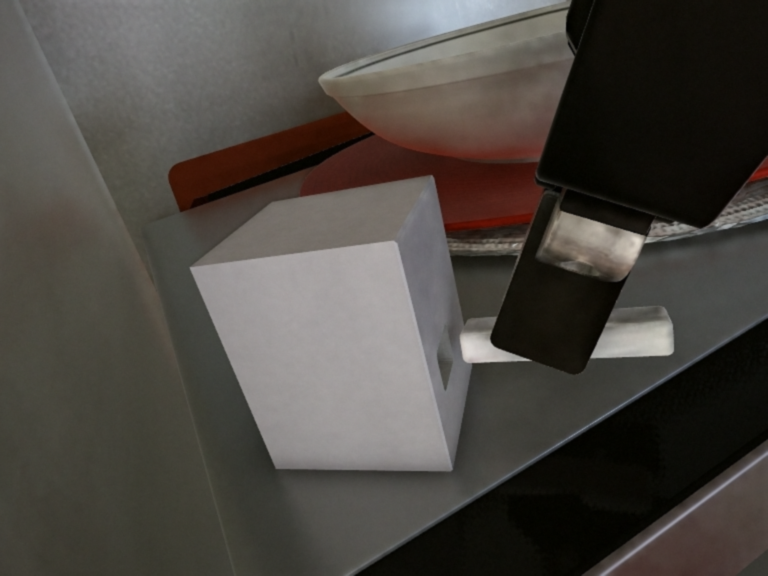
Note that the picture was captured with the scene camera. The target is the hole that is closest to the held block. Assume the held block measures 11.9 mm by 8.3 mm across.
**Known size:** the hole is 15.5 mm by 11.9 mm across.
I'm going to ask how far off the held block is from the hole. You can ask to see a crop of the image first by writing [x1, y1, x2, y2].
[380, 200, 650, 470]
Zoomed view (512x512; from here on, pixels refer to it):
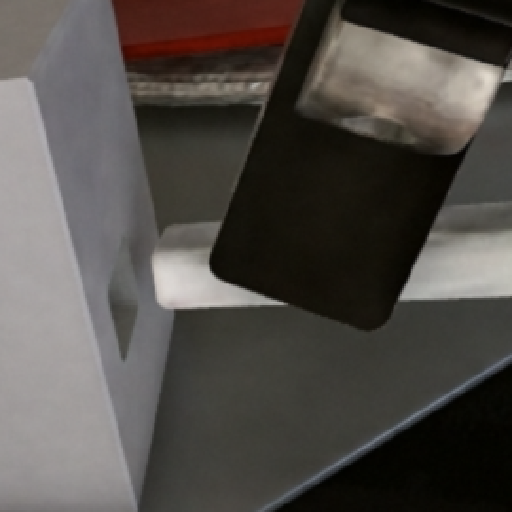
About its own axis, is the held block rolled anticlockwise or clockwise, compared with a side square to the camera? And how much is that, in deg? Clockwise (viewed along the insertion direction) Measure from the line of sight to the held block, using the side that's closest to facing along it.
22 deg anticlockwise
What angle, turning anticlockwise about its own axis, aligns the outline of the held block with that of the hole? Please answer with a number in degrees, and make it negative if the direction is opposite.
10
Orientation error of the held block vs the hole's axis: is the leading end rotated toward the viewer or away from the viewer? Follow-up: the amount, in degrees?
2 deg away
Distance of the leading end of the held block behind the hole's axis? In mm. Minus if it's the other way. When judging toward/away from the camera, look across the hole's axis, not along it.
1
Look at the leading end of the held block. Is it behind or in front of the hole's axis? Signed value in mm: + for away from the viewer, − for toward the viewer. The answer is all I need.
1
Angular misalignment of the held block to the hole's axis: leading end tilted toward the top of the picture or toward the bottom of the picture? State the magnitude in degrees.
1 deg up
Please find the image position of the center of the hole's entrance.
(124, 297)
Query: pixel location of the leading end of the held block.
(160, 266)
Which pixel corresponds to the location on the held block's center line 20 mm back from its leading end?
(312, 258)
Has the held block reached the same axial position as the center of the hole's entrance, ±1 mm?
No
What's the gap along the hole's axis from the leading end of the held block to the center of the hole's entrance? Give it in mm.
5 mm
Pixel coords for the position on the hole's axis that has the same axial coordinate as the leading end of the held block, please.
(161, 295)
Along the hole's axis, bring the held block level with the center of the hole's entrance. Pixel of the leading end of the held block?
(123, 268)
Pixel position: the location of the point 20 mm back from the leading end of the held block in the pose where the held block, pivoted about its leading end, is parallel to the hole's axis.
(312, 256)
